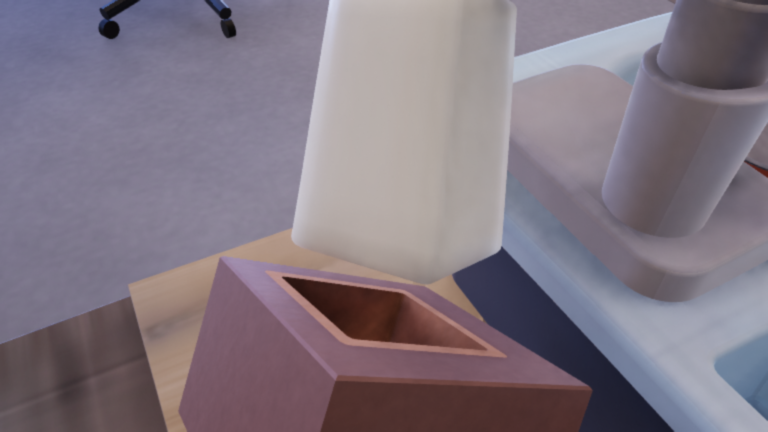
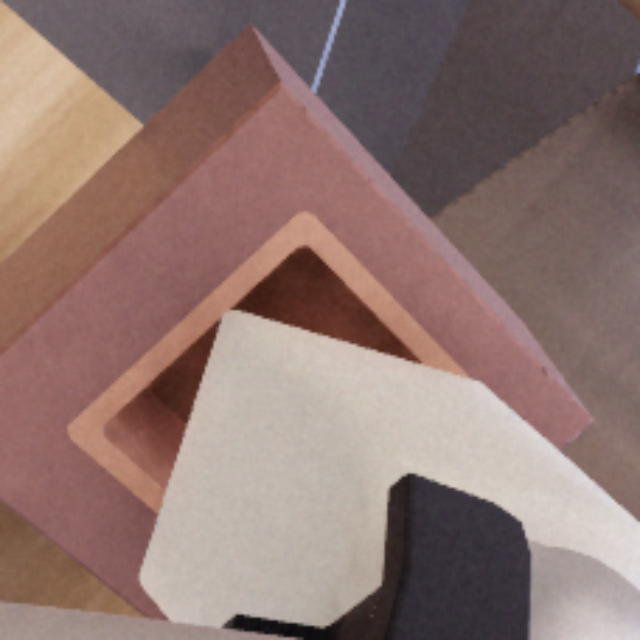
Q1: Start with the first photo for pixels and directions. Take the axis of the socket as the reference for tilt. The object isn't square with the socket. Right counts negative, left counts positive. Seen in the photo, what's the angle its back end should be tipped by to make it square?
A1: -10°
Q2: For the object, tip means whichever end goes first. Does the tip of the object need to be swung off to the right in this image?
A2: No.
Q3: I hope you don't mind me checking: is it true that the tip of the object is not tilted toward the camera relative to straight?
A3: Yes
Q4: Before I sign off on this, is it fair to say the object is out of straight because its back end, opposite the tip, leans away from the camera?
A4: No
